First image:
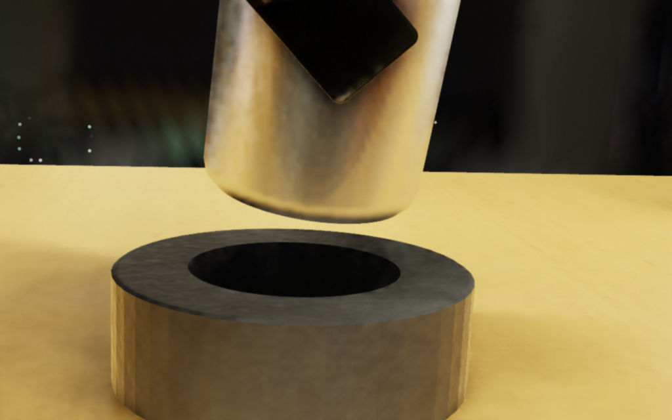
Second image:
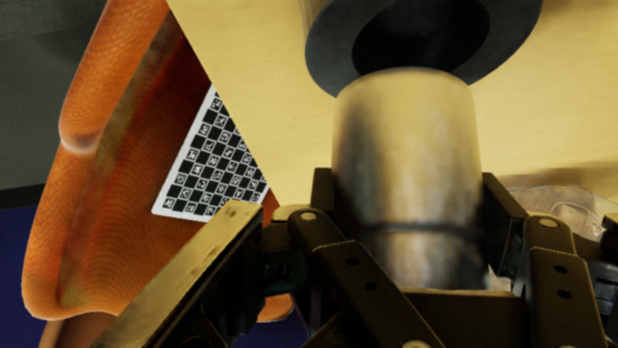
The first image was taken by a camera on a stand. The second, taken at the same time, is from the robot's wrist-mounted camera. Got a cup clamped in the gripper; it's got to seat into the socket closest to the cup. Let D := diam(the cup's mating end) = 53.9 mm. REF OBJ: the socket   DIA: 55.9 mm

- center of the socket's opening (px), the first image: [294, 266]
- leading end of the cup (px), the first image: [308, 191]
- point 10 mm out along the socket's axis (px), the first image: [296, 229]
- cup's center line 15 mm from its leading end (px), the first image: [318, 133]
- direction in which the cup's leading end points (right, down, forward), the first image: [-0.16, 0.93, 0.32]
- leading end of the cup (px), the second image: [401, 96]
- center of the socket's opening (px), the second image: [419, 45]
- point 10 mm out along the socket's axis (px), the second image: [424, 64]
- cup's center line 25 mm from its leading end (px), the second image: [403, 156]
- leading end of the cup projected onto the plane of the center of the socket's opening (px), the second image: [390, 51]
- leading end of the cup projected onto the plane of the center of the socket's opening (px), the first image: [305, 278]
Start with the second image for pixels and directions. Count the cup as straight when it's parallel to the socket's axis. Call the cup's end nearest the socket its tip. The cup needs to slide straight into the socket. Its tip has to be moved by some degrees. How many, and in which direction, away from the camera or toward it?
3 degrees, away from the camera.
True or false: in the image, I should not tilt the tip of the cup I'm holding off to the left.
False
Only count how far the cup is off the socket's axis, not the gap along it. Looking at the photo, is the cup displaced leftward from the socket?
Yes
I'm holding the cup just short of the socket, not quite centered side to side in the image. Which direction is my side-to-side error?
Leftward.
